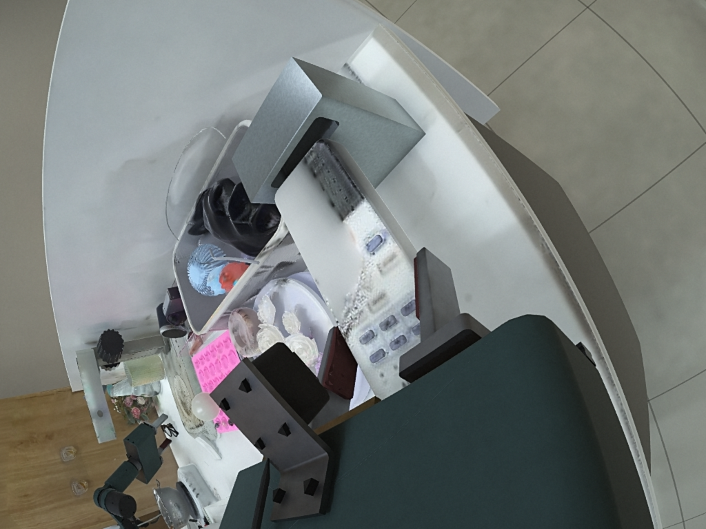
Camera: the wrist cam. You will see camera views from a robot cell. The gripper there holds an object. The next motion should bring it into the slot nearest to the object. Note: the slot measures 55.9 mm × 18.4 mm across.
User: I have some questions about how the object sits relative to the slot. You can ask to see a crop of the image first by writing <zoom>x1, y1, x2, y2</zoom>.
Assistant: <zoom>140, 40, 530, 430</zoom>
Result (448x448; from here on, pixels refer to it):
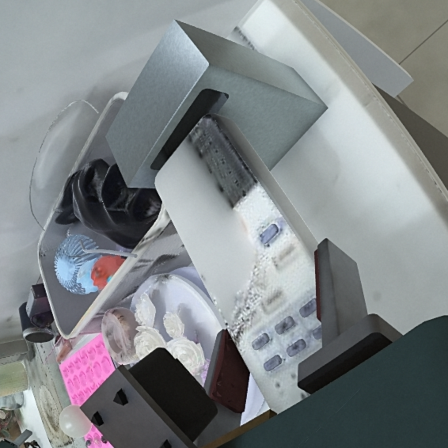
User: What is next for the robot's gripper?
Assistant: Twist the object 5° counterclockwise, as seen from its back end. Shift the object 4 mm right and 9 mm towards the camera. Then push it straight in.
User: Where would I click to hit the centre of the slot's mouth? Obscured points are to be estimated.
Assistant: (187, 132)
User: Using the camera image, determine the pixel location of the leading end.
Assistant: (188, 147)
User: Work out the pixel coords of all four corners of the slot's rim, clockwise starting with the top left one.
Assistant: (203, 86), (231, 94), (175, 171), (148, 169)
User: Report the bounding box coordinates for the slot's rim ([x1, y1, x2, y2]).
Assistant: [148, 86, 231, 171]
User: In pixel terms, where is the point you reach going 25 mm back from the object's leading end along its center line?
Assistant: (208, 181)
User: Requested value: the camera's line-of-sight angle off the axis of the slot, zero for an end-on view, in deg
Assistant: 52
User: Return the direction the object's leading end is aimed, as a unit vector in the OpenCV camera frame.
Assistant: [-0.47, -0.81, 0.33]
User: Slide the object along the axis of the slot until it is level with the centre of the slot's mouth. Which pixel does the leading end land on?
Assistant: (187, 145)
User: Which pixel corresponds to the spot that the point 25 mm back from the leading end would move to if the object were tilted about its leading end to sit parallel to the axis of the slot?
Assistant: (208, 182)
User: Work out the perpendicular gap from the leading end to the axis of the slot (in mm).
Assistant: 10
